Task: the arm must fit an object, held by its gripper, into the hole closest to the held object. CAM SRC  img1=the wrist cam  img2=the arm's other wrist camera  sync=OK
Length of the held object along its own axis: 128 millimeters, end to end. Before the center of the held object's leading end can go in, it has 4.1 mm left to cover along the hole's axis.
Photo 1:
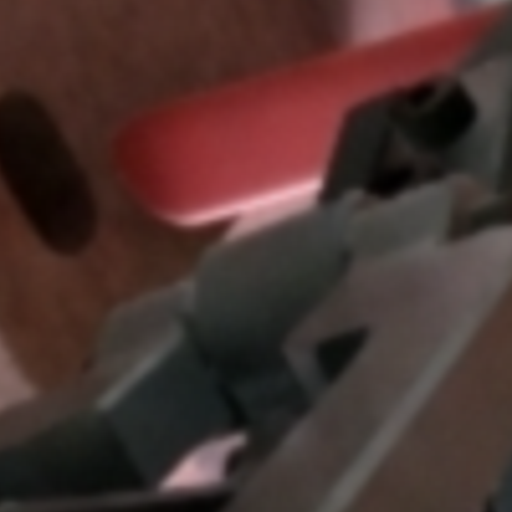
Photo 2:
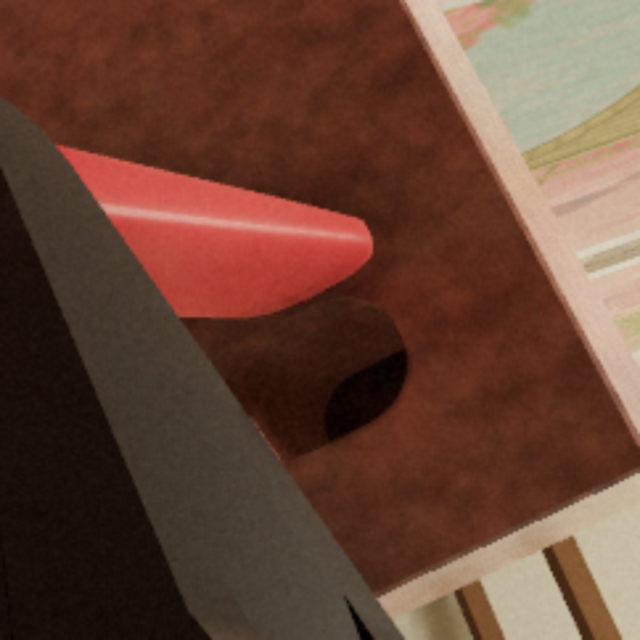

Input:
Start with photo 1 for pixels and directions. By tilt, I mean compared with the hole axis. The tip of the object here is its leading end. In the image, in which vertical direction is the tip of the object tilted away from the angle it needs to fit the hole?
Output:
Down
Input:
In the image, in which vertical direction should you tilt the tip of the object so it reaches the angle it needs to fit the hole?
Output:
Up
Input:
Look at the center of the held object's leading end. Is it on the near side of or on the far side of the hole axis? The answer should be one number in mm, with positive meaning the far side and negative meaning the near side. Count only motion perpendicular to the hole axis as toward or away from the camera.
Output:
9
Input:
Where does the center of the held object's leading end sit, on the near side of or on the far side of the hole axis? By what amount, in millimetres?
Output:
9 mm to the far side
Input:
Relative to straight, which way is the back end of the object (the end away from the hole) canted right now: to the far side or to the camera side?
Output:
Camera side
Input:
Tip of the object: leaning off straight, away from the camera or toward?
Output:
Away
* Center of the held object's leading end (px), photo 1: [129, 179]
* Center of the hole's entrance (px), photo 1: [43, 173]
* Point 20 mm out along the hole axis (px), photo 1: [187, 141]
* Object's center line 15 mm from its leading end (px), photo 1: [228, 151]
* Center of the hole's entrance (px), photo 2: [302, 381]
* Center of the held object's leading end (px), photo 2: [320, 271]
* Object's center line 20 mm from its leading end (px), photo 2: [233, 259]
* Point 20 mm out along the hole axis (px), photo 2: [225, 362]
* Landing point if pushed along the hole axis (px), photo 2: [333, 277]
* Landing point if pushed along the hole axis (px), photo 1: [101, 185]
